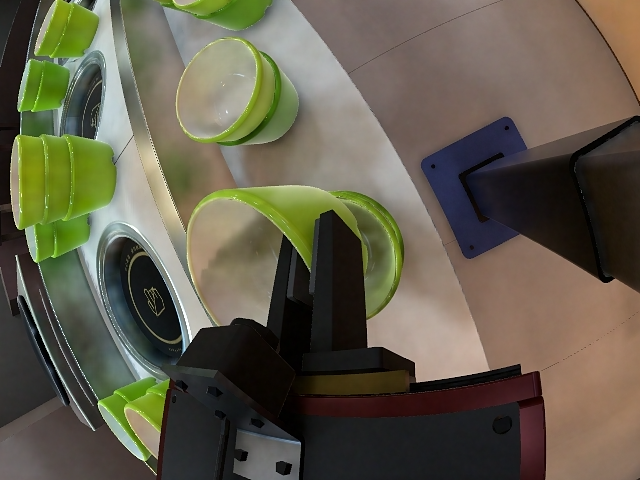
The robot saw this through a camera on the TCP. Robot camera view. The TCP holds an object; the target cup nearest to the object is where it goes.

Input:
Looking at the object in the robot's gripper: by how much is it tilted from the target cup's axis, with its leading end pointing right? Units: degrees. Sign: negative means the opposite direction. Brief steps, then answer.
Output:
Leading end at x=309, y=247
50 mm back along its center line: x=264, y=277
If it were straight, that would be at x=276, y=266
The difference has a component of 13.8 px left
At about 1.5 px/mm, that's 13.8 / 1.5 = 9.2 mm
Its rear end leans asin(9.2 / 50) = 11° that way, so its leading end points right
Final answer: 11
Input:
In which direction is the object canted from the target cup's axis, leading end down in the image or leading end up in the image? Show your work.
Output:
Leading end at x=309, y=247
50 mm back along its center line: x=264, y=277
If it were straight, that would be at x=276, y=266
The difference has a component of 13.7 px down in the image
At about 1.64 px/mm, that's 13.7 / 1.64 = 8.4 mm
Its rear end leans asin(8.4 / 50) = 10° that way, so its leading end points up in the image
Final answer: up
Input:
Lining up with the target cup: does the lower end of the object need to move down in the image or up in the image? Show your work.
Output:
Leading end at x=309, y=247, target cup at x=328, y=264
Gap along the axis ≈ 13.7 mm
Pushed straight in, it lands at x=316, y=243
Its miss has a component of 19.4 px up in the image
Scale that way ≈ 1.25 px/mm
Offset = 19.4 / 1.25 = 15.5 mm
Final answer: down
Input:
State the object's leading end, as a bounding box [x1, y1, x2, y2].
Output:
[263, 185, 368, 301]
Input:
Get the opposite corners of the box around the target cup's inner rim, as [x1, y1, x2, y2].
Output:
[271, 197, 395, 323]
